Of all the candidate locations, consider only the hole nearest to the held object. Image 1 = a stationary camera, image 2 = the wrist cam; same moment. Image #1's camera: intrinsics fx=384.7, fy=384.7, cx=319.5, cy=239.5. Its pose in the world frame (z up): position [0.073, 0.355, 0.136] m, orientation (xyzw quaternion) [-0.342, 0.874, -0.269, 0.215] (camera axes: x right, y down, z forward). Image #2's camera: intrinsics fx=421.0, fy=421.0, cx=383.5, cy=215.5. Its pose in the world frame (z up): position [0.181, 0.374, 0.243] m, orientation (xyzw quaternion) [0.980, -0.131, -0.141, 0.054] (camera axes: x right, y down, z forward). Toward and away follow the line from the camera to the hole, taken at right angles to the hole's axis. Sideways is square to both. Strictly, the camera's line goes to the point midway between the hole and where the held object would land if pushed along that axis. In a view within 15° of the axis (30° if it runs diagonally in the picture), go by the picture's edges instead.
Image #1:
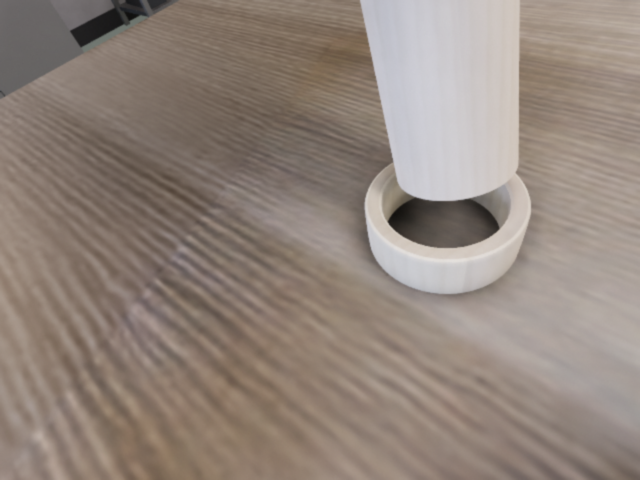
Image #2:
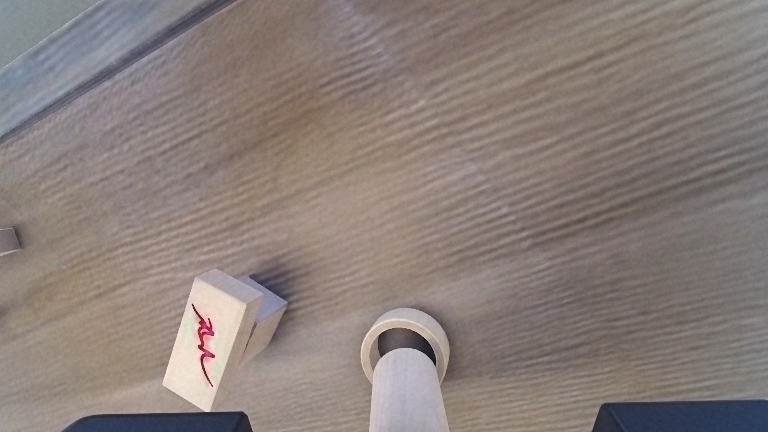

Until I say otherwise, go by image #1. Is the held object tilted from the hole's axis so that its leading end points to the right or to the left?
Right

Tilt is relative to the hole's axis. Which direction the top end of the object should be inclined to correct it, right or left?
It should be inclined to the right.

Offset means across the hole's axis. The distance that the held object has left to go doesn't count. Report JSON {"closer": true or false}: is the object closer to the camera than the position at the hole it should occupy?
{"closer": false}

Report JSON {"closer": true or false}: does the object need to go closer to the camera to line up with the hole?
{"closer": true}

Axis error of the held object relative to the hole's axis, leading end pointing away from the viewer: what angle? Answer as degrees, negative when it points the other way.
-11.0

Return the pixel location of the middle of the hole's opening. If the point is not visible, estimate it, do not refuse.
(443, 197)

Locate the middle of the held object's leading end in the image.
(454, 168)

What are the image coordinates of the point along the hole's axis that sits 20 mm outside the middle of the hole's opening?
(447, 135)

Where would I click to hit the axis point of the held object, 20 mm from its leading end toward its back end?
(447, 93)

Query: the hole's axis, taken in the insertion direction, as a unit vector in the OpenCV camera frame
[0.19, 0.62, 0.76]

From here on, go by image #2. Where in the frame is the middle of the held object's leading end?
(405, 377)

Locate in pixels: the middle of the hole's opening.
(401, 360)

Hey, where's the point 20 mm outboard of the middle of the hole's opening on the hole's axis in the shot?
(391, 382)

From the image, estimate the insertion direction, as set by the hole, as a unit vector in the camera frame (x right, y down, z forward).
[0.26, -0.14, 0.95]

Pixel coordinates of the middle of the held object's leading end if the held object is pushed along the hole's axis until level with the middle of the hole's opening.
(407, 372)

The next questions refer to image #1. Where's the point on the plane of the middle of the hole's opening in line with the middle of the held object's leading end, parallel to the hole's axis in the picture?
(452, 182)

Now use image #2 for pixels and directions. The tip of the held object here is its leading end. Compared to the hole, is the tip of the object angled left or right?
Left.

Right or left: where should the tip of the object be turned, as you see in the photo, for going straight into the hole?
right
